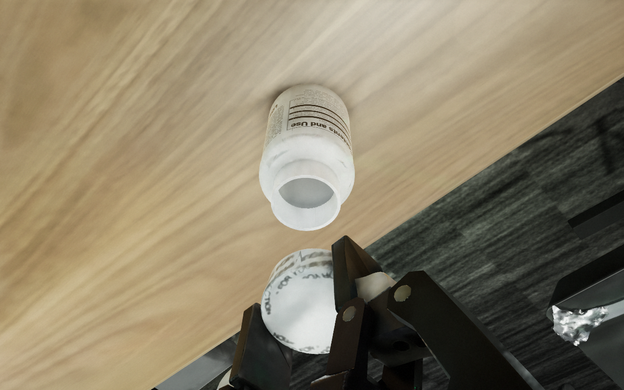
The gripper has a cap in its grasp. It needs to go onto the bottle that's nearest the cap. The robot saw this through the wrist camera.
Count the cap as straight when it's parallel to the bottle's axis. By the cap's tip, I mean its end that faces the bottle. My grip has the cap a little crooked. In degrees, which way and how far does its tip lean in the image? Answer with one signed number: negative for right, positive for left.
-6°

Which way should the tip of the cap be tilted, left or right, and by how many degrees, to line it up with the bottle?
Left, 6 degrees

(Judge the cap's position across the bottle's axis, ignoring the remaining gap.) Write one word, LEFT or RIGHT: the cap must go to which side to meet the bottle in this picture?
LEFT

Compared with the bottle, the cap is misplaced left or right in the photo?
Right

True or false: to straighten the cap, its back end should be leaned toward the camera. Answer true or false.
false

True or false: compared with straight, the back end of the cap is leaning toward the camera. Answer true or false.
true

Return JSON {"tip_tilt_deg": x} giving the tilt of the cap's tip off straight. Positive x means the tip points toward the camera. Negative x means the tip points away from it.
{"tip_tilt_deg": -12}

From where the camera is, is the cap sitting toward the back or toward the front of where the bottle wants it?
back

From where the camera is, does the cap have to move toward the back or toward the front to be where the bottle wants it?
front
